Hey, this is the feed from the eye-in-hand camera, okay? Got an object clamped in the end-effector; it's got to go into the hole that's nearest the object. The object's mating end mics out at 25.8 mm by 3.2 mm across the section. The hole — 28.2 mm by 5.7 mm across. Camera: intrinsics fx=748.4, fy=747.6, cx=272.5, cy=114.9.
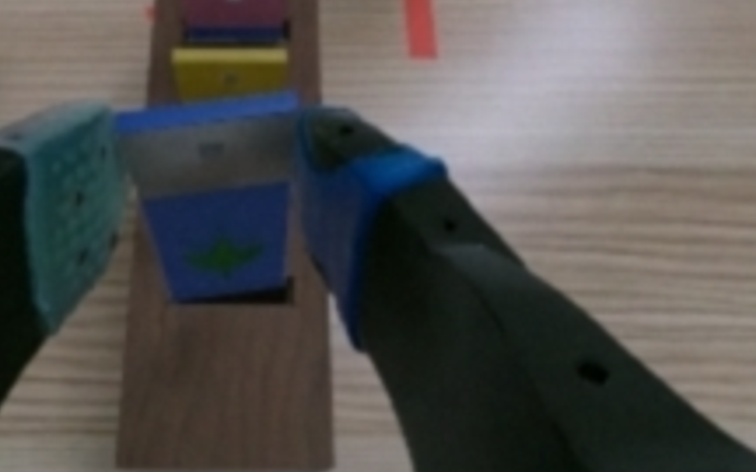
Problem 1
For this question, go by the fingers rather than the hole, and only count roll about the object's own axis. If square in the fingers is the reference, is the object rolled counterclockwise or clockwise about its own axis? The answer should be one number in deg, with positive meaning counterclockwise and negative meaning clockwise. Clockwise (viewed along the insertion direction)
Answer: 8
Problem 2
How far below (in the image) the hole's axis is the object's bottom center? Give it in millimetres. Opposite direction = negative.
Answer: -0.3
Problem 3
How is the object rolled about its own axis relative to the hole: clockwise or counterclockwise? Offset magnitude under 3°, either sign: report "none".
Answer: Counterclockwise
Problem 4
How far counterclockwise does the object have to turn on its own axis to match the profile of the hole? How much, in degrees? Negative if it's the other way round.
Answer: -8
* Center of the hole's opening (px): [229, 291]
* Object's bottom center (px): [227, 287]
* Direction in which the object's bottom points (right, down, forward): [-0.01, 0.52, 0.85]
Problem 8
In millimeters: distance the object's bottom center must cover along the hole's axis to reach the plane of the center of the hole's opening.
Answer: Hard to tell when looking along the axis: probably 0 to 17 mm. A look from the side would help.
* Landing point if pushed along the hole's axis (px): [228, 290]
